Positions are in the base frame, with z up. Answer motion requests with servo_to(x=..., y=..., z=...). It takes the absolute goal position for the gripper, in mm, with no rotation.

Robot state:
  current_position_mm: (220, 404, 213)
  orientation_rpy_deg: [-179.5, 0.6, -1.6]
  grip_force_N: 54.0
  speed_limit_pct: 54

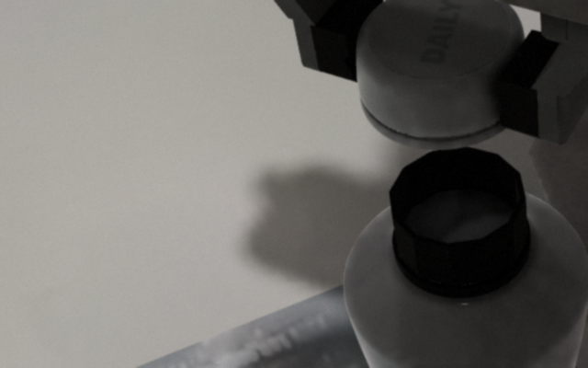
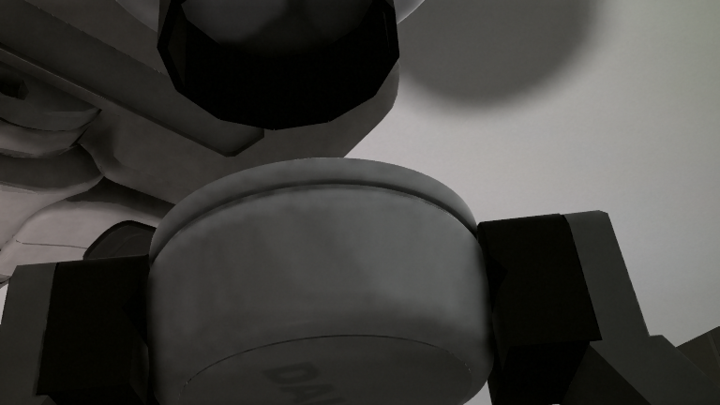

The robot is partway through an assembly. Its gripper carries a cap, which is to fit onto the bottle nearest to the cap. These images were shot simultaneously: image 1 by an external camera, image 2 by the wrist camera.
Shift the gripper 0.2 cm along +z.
servo_to(x=220, y=404, z=215)
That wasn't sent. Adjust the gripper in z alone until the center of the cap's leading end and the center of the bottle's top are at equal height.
servo_to(x=220, y=404, z=181)
